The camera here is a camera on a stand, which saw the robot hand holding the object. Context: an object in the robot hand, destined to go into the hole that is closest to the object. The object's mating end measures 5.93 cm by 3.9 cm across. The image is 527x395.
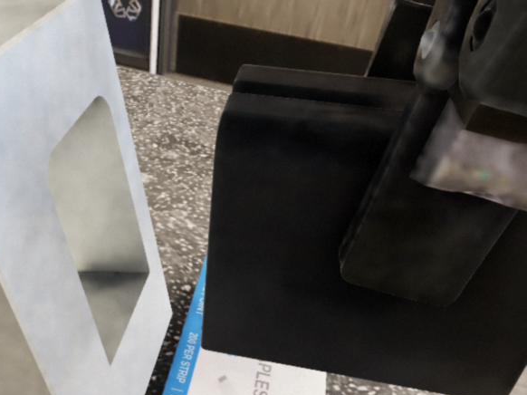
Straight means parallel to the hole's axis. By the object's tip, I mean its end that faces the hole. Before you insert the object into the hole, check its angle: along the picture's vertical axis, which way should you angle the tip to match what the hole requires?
Down
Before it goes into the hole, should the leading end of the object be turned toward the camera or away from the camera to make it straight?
away
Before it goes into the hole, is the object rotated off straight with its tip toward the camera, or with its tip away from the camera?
It's rotated with its tip toward the camera.
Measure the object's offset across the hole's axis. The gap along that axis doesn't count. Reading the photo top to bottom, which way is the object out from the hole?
Toward the top
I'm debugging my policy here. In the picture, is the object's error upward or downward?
Upward
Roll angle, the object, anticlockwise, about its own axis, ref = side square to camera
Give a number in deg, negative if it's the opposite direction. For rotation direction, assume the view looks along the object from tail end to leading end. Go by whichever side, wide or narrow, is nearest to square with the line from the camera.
+32.1
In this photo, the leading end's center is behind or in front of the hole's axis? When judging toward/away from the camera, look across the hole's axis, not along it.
in front
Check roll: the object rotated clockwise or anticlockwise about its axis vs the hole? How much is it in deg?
1.6° clockwise
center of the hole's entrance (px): (107, 229)
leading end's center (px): (218, 206)
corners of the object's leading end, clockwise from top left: (240, 56), (222, 256), (197, 349), (211, 122)
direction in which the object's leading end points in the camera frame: [-0.98, -0.15, 0.16]
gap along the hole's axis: 29.4 mm
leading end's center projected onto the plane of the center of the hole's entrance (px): (105, 207)
